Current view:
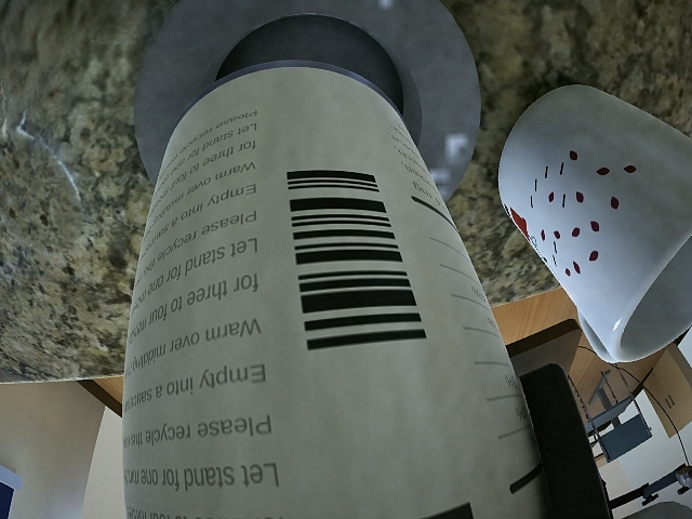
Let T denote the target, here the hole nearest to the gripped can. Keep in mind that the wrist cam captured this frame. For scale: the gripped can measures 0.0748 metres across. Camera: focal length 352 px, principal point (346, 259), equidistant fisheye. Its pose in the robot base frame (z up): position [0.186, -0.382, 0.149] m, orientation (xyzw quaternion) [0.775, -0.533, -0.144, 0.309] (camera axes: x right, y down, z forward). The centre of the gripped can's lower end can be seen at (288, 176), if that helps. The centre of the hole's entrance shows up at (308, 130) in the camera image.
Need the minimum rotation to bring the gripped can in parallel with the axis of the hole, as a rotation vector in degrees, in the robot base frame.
[-10, 13, 0]
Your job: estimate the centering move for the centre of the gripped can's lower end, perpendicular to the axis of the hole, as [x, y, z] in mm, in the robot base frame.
[9.4, -2.9, 0.0]
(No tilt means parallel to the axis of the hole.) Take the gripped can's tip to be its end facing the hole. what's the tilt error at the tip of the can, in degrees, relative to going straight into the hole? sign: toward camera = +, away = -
+15°
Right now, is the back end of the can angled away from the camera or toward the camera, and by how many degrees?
Away from the camera, 15 degrees
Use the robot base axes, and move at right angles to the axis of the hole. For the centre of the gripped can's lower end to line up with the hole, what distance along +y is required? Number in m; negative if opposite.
-0.0029
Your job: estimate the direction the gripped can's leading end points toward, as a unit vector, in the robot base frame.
[0.22, 0.18, -0.96]
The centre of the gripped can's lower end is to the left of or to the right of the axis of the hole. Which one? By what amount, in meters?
Left, 0.0057 m
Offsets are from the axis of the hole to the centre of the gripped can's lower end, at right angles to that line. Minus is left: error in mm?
-5.7 mm
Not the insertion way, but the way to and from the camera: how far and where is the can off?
8.1 mm too far from the camera
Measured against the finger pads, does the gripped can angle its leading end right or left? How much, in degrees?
0°
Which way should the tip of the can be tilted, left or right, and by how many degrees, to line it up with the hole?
Right, 6 degrees
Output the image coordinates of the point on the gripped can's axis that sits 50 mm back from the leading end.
(308, 333)
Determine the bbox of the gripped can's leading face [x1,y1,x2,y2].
[163, 60, 410, 252]
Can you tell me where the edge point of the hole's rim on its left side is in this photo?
(194, 132)
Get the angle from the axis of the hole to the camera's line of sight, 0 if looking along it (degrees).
18°
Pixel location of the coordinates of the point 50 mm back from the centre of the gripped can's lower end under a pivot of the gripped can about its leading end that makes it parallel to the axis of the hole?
(282, 297)
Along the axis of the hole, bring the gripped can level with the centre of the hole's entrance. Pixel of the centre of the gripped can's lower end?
(290, 151)
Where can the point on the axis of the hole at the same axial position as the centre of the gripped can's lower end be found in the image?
(308, 152)
